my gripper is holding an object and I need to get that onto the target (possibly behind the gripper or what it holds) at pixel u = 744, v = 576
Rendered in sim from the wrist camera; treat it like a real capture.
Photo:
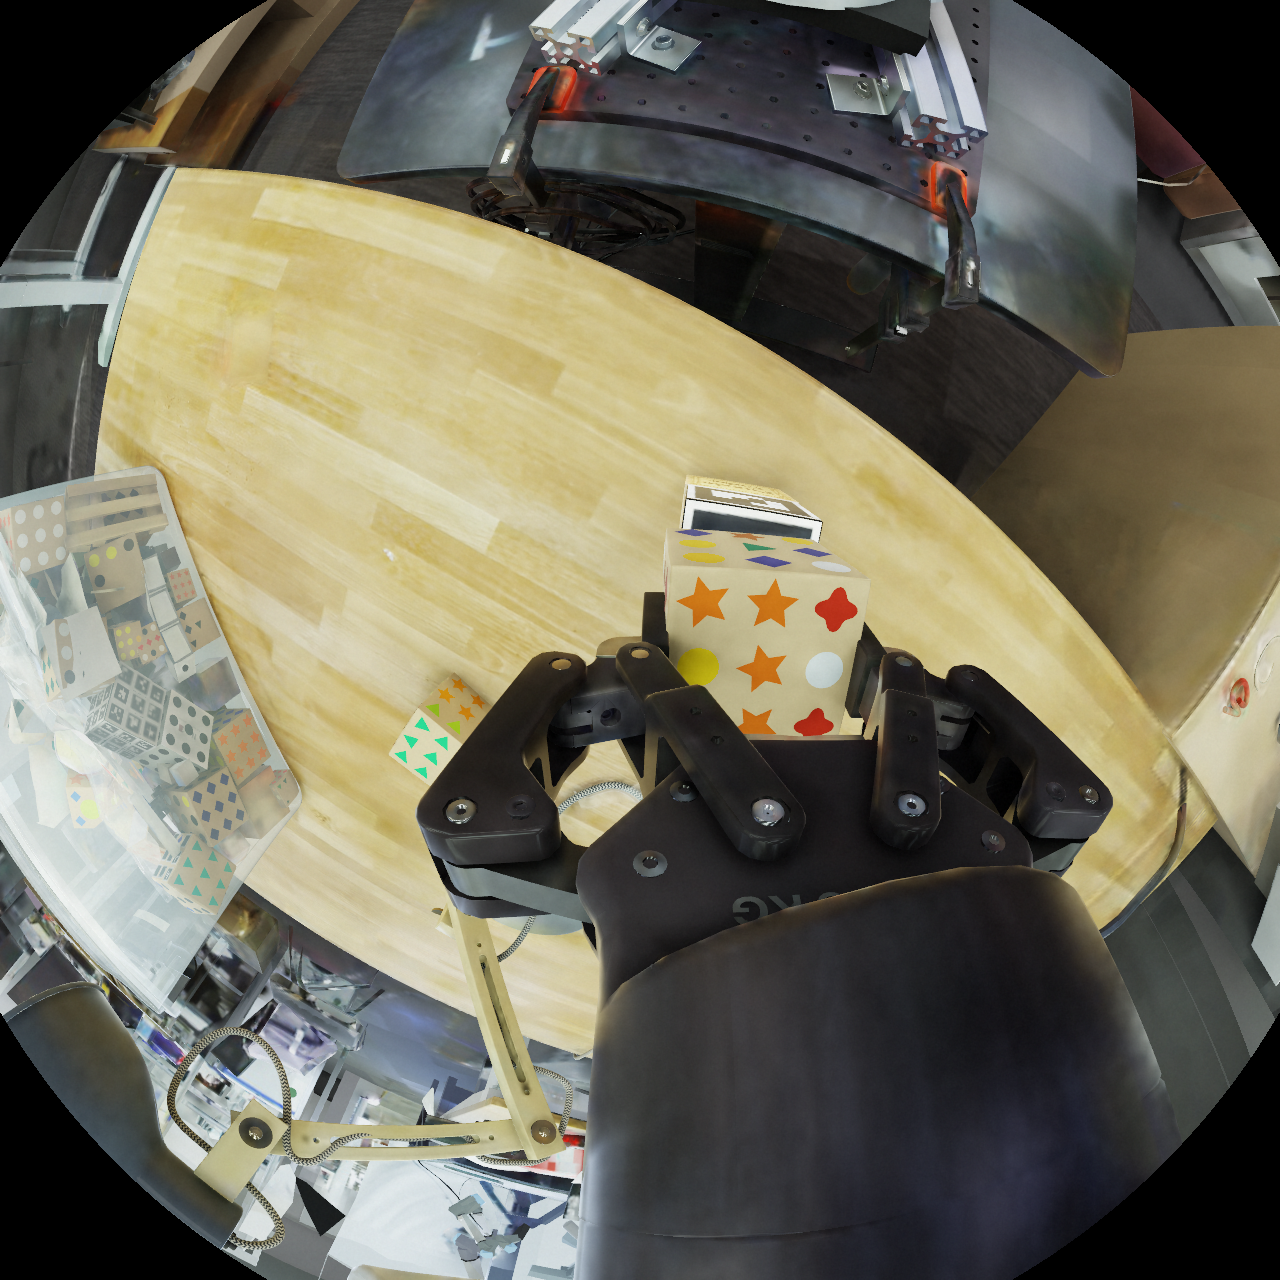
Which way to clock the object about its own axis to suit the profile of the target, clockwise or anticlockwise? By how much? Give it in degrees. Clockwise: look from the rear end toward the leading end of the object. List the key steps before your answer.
Across its leading end, its midline runs from [661, 601] to [805, 609]
Matched to the target, that would run from [662, 596] to [804, 614]
So it's rolled about 4° anticlockwise
So: Clockwise, 4°
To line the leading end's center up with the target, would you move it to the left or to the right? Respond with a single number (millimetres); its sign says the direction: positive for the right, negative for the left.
6.4
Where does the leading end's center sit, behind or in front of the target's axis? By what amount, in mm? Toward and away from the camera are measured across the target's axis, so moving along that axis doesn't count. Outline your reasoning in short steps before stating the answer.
Leading end at [735, 605], target at [744, 576]
Gap along the axis ≈ 11.2 mm
Pushed straight on, it lands at [733, 596]
Its miss has a component of 16.4 px away from the viewer
Scale that way ≈ 2.37 px/mm
Offset = 16.4 / 2.37 = 6.9 mm
So: Behind, 6.9 mm
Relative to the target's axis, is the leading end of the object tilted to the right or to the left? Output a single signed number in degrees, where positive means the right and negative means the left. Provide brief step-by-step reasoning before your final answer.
Leading end at [735, 605]
50 mm back along its center line: [758, 658]
If it were straight, that would be at [747, 661]
The difference has a component of 11.7 px to the right
At about 3.38 px/mm, that's 11.7 / 3.38 = 3.5 mm
Its rear end leans asin(3.5 / 50) = 4° that way, so its leading end points to the left
So: -4
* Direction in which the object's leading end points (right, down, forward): [0.03, -0.38, 0.93]
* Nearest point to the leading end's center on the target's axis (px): [746, 584]
